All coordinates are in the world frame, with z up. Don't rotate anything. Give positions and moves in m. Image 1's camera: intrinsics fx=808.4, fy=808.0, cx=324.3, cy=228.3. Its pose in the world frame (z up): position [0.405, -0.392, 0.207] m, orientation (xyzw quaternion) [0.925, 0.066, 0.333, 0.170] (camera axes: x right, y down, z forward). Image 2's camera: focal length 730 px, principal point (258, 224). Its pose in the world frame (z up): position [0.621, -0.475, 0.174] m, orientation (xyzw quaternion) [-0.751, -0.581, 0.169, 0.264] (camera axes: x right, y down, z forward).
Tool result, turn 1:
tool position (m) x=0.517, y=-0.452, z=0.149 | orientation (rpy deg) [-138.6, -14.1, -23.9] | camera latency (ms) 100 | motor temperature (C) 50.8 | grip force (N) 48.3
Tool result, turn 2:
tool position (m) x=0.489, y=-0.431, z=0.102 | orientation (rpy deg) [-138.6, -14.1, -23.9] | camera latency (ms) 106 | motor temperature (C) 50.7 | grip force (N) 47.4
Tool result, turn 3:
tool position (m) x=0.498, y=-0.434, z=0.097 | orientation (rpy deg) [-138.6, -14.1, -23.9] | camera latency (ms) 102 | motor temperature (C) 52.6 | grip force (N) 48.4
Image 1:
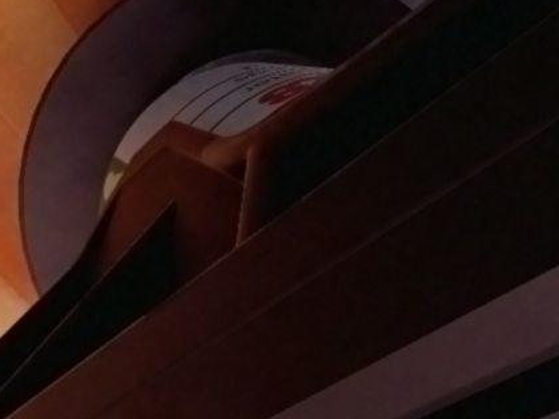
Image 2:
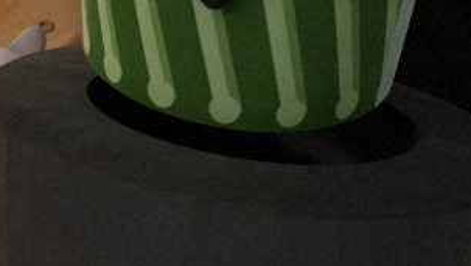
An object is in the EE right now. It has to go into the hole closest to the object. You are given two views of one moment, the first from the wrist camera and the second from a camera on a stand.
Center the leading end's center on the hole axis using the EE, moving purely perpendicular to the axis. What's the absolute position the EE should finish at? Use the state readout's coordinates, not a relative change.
x=0.504, y=-0.431, z=0.099
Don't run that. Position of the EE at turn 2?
x=0.489, y=-0.431, z=0.102
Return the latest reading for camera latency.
102 ms
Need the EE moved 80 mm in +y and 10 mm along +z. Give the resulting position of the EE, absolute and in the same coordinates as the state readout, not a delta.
x=0.498, y=-0.354, z=0.107
